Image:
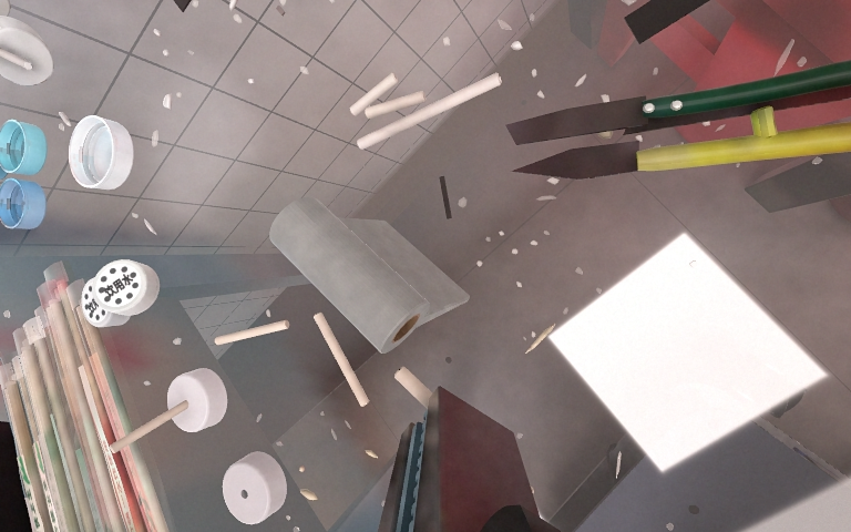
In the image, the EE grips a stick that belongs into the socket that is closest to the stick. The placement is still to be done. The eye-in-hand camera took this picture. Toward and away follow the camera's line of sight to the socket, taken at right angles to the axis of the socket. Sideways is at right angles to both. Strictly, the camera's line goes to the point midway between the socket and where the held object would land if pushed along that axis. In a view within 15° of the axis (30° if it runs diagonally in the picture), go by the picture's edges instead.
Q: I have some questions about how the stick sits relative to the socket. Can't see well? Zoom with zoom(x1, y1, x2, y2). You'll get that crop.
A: zoom(310, 280, 450, 420)
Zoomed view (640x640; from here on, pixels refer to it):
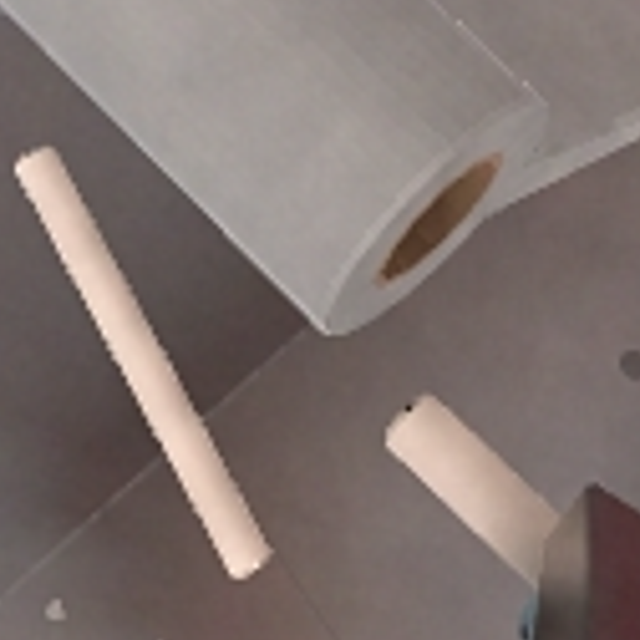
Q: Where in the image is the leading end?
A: [404, 415]
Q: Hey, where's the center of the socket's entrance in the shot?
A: [439, 220]
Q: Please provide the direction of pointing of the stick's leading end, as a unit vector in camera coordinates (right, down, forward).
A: [-0.73, -0.61, 0.30]
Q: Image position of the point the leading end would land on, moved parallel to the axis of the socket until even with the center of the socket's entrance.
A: [331, 341]
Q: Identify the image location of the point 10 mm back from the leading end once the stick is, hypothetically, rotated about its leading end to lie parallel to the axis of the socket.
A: [520, 533]
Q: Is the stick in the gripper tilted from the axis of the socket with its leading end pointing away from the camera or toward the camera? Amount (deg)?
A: away, 2°
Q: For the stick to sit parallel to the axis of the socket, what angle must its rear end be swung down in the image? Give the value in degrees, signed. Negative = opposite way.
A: 2
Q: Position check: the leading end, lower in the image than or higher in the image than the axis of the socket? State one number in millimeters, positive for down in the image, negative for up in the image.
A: 10.0
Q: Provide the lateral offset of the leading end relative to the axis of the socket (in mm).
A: 10.2 mm
